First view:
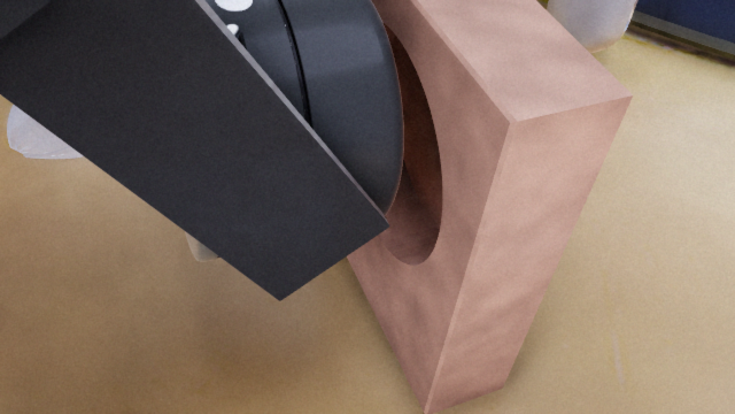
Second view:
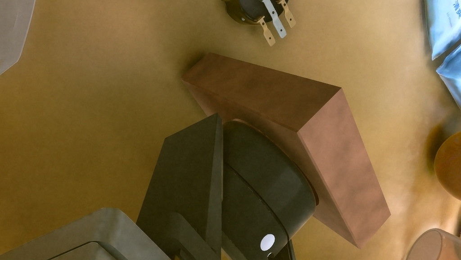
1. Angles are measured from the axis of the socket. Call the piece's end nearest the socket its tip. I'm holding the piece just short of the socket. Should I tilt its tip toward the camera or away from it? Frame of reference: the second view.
Toward the camera.

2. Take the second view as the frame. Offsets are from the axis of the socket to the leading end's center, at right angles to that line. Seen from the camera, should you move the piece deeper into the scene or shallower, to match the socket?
Deeper
